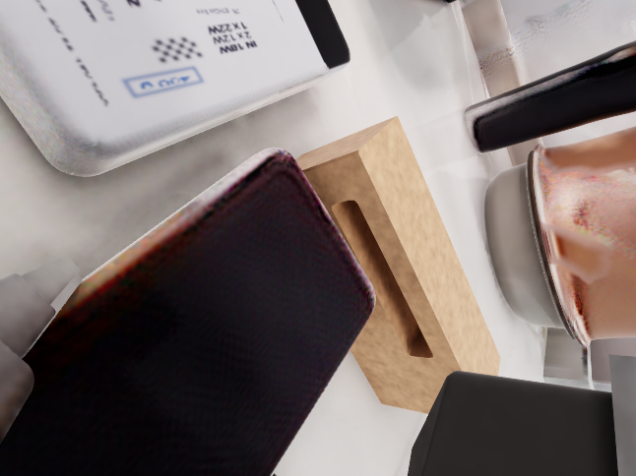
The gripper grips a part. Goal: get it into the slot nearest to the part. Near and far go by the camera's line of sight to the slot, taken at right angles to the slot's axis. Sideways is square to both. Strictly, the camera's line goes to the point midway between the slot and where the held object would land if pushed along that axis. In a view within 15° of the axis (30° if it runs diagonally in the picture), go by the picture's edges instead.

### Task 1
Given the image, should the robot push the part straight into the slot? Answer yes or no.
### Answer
No. Tilt the part's tail end 10.2° toward the viewer, pivoting on its leading end. Move the part 30.9 mm to the right and 15.4 mm away from the viewer. Then guide it straight in.

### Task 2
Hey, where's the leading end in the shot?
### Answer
[330, 225]

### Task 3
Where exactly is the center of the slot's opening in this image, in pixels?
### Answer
[384, 285]

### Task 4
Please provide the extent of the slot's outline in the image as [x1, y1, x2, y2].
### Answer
[329, 198, 435, 358]

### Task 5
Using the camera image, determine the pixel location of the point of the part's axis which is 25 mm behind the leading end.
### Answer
[289, 270]

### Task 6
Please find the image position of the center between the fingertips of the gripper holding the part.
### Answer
[163, 410]

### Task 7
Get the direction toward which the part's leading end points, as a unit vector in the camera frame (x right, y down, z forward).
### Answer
[0.57, -0.58, 0.58]

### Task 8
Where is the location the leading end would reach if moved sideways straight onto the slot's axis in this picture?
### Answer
[379, 294]

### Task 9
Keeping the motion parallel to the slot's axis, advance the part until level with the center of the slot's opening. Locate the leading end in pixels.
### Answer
[336, 218]

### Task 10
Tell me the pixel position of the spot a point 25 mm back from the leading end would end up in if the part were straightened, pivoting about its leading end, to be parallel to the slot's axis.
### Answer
[294, 265]

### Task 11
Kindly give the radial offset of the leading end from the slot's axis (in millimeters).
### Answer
34.5
